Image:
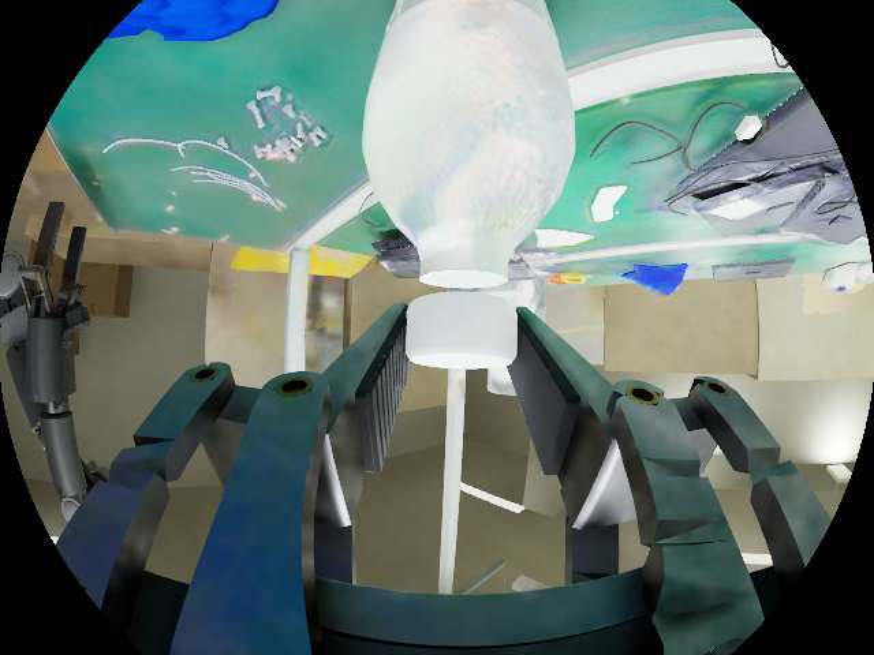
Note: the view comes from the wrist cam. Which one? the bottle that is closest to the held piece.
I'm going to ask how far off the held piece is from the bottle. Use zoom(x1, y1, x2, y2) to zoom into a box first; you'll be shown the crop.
zoom(380, 210, 560, 390)
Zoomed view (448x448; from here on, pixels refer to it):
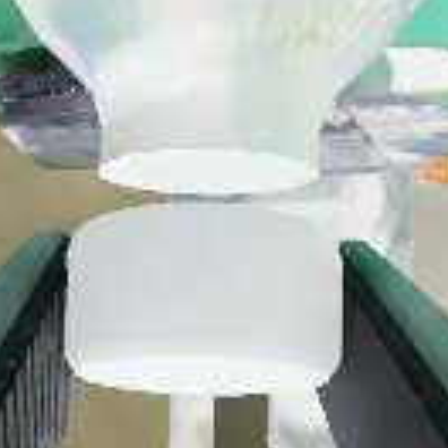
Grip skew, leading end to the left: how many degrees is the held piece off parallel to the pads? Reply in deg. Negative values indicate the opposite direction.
0
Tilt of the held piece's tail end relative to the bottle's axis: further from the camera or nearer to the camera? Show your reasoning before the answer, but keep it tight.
If it were straight, the held piece would be seen about 84° from end-on
It's seen about 72° from end-on
Its tail end leans 84 - 72 = 12° nearer to the camera, so its leading end points further from the camera
Answer: Nearer
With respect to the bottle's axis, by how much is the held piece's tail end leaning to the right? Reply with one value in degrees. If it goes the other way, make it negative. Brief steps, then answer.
Leading end at (204, 250)
10 mm back along its center line: (203, 324)
If it were straight, that would be at (203, 326)
The difference has a component of 0.0 px to the left
At about 7.7 px/mm, that's 0.0 / 7.7 = 0.0 mm
Its tail end leans asin(0.0 / 10) = 0° that way
Answer: 0
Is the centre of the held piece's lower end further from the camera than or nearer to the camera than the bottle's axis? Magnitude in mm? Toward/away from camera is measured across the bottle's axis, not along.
Can't tell exactly from this view: probably between 9.0 mm nearer and 1.0 mm further. I'd look again from closer, or from another side.
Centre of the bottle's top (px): (208, 174)
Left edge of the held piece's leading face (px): (70, 248)
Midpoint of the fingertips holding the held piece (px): (199, 305)
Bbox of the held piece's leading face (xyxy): [69, 200, 339, 286]
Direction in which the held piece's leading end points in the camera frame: [0.04, -0.97, 0.25]
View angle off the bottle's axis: 78°
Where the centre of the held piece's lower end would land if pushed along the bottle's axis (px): (206, 170)
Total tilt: 12°
